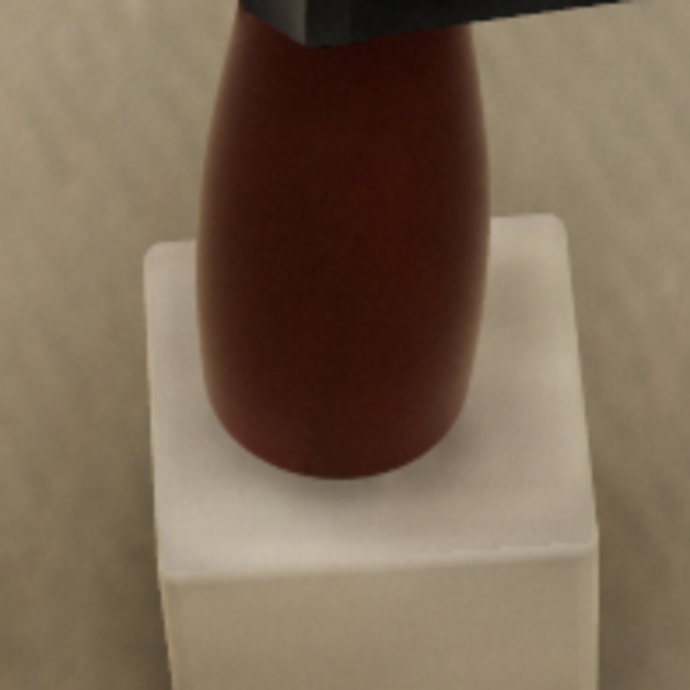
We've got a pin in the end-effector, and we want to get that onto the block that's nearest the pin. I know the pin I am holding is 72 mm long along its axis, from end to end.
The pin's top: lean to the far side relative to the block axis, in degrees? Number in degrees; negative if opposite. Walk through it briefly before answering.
Bottom at [335, 380]
30 mm back along its center line: [350, 81]
If it were straight, that would be at [315, 90]
The difference has a component of 7.0 px to the far side
At about 12.34 px/mm, that's 7.0 / 12.34 = 0.6 mm
Its top leans asin(0.6 / 30) = 1° that way, so its bottom points to the near side
=> 1
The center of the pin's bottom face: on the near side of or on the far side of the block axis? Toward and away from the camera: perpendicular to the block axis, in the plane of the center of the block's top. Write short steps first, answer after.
Bottom at [335, 380], block at [364, 383]
Gap along the axis ≈ 1.7 mm
Pushed straight on, it lands at [336, 394]
Its miss has a component of 9.4 px to the near side
Scale that way ≈ 11.87 px/mm
Offset = 9.4 / 11.87 = 0.8 mm
=> near side
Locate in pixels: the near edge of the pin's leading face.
[342, 487]
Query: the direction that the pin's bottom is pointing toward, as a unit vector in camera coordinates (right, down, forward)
[0.00, 0.57, 0.82]
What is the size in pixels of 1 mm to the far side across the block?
11.9
